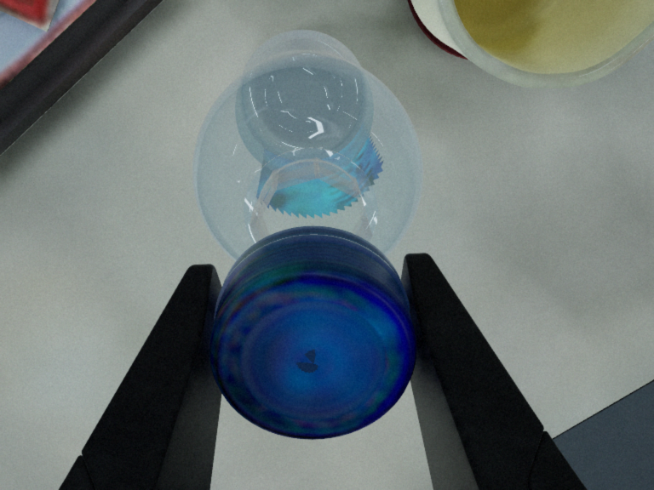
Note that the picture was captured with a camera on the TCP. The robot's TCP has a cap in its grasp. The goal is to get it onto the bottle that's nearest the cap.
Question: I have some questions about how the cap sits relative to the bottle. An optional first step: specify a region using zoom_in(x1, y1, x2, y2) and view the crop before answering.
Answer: zoom_in(170, 90, 510, 430)
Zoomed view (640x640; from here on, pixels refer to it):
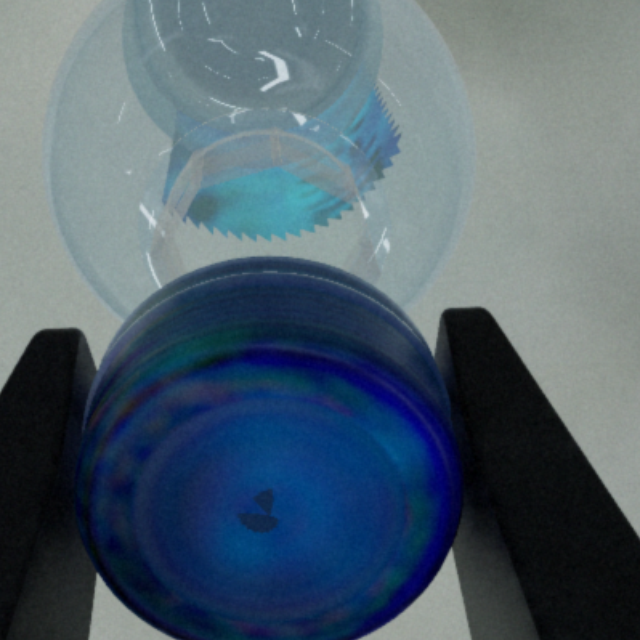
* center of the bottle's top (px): (266, 265)
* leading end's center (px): (268, 414)
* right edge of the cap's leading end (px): (442, 405)
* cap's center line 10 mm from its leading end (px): (269, 475)
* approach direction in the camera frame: [-0.05, -0.41, 0.91]
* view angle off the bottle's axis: 23°
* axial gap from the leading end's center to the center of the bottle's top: 31 mm
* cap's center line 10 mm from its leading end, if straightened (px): (271, 475)
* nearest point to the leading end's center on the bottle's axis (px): (273, 396)
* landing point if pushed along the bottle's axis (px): (262, 280)
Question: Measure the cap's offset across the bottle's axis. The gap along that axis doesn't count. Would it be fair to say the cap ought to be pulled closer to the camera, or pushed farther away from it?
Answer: pulled
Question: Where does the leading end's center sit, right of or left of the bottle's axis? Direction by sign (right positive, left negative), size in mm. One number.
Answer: -1
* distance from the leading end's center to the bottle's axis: 2 mm
